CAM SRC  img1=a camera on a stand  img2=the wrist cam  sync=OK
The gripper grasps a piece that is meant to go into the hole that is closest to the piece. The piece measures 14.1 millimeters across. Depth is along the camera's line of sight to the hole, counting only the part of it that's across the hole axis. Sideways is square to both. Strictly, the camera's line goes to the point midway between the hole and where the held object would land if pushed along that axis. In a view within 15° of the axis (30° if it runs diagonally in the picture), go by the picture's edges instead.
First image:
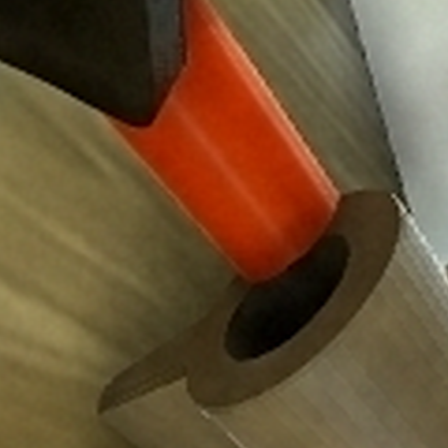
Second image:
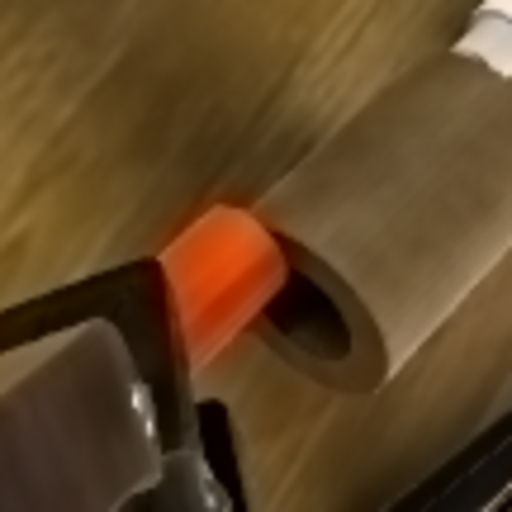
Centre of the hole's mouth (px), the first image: x=284, y=296
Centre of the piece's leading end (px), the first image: x=290, y=236
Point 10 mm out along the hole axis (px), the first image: x=216, y=216
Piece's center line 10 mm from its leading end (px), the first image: x=229, y=157
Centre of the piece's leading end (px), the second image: x=247, y=247
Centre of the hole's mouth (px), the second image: x=300, y=312
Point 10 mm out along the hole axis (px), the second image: x=253, y=359
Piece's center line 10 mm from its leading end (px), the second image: x=198, y=293
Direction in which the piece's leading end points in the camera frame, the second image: [0.64, -0.64, 0.42]
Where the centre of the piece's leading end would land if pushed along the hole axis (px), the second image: x=248, y=246
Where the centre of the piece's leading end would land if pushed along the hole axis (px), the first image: x=291, y=237
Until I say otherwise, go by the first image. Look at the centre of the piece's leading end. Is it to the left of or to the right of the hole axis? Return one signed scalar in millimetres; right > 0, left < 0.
5
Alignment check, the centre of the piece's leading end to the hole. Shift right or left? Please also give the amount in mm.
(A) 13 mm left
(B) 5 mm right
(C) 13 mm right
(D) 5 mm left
D
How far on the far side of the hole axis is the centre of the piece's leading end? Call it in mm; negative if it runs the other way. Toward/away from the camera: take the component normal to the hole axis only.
11
